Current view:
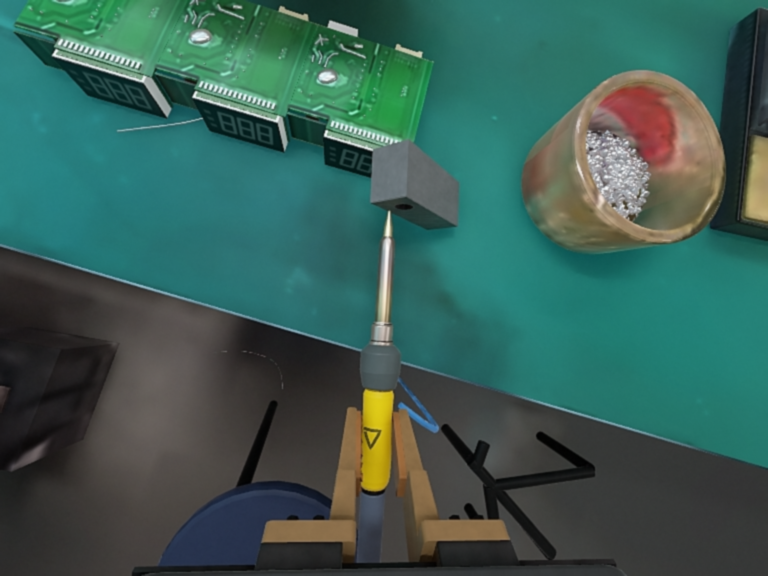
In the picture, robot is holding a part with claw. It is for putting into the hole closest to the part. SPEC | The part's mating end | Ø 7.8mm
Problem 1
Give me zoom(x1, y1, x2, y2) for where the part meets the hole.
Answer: zoom(320, 160, 420, 260)
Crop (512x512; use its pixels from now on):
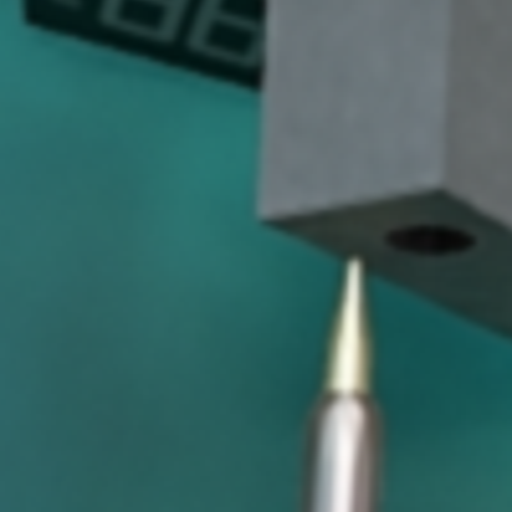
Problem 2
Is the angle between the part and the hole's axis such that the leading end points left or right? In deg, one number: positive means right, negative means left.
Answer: 1
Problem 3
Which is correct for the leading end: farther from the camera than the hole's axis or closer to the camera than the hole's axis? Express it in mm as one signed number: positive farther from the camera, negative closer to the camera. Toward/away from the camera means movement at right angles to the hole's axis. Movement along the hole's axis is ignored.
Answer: 0
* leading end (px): (355, 257)
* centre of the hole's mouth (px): (429, 240)
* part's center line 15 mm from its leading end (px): (346, 408)
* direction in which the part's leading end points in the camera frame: [0.06, -1.00, 0.07]
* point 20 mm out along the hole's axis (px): (421, 442)
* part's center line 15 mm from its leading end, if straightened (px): (348, 408)
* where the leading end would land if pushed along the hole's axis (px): (356, 239)
